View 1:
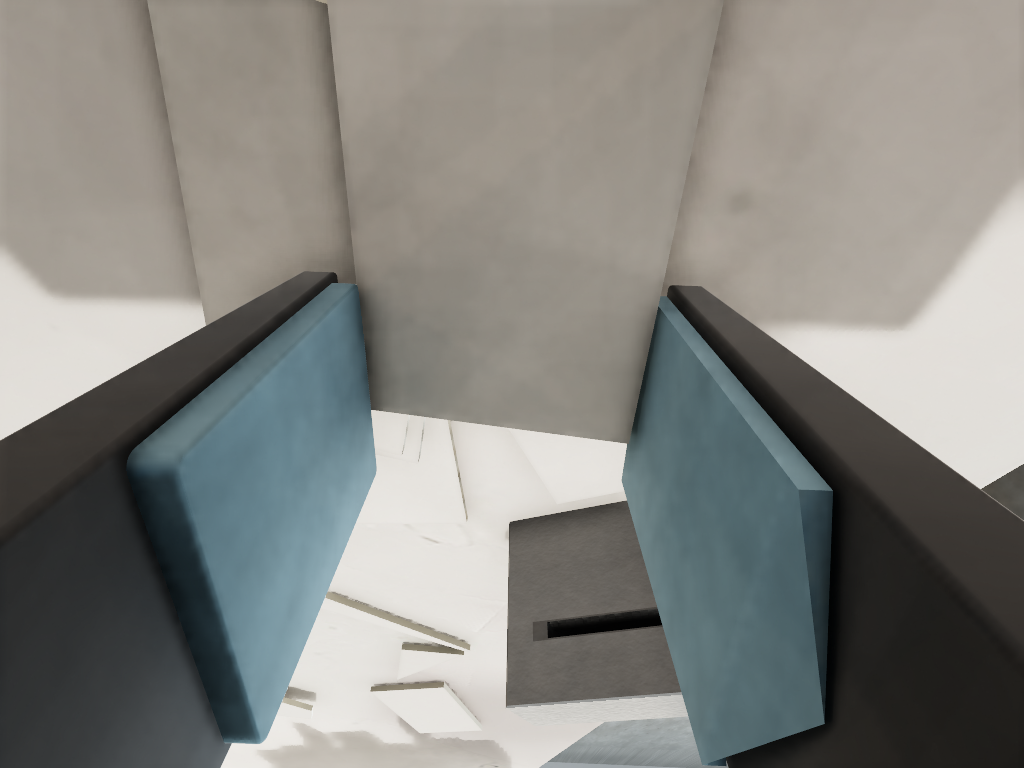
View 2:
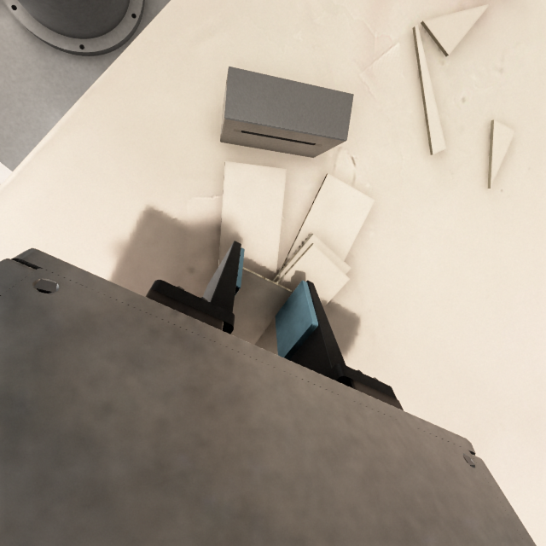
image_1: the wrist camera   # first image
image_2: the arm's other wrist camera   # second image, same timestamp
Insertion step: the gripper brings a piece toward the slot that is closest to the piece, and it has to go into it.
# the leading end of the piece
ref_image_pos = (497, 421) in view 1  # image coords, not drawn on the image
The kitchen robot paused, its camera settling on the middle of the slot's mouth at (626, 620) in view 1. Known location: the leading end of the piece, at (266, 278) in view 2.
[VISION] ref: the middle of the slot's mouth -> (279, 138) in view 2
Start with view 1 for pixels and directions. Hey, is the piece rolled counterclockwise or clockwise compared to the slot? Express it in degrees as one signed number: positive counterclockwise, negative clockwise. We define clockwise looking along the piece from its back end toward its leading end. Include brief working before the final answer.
Across its leading end, its midline runs from (372, 405) to (628, 438)
Matched to the slot, that would run from (368, 411) to (627, 431)
So it's rolled about 5° clockwise
Answer: -5

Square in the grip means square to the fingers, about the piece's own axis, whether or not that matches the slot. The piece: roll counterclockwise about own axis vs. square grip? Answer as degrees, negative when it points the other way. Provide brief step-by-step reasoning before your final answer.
Across its leading end, its midline runs from (372, 405) to (628, 438)
Square in the fingers, that would run from (367, 414) to (626, 428)
So it's rolled about 7° clockwise
Answer: -7

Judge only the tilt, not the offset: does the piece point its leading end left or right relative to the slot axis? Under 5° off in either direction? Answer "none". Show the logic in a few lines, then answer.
Leading end at (497, 421)
30 mm back along its center line: (508, 196)
If it were straight, that would be at (382, 242)
The difference has a component of 110.5 px right
At about 9.2 px/mm, that's 110.5 / 9.2 = 12.0 mm
Its back end leans asin(12.0 / 30) = 24° that way, so its leading end points left
Answer: Left

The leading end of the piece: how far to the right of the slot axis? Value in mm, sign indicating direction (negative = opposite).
-2.1

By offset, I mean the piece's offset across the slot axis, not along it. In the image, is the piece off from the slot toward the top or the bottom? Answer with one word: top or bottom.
top

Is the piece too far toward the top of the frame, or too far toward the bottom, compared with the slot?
Too far toward the top

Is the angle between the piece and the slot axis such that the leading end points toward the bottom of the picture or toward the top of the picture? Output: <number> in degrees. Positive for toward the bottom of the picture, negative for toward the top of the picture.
15

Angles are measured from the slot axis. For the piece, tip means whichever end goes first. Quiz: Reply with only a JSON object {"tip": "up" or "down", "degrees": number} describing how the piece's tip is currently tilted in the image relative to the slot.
{"tip": "down", "degrees": 15}

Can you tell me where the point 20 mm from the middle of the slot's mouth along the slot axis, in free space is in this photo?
(604, 586)

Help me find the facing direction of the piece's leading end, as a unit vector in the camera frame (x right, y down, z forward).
[-0.06, 0.86, 0.51]

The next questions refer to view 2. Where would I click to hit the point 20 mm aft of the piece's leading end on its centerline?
(247, 306)

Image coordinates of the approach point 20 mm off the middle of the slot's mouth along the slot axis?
(274, 180)

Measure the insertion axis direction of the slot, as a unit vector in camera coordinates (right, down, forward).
[0.11, -0.98, -0.16]

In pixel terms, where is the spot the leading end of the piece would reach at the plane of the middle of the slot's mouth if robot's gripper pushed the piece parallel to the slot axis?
(281, 140)

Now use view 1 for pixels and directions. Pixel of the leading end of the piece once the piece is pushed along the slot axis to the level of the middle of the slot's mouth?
(614, 606)

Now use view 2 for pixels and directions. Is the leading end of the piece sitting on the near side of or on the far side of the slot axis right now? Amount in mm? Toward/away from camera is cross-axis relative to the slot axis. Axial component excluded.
3.9 mm to the far side
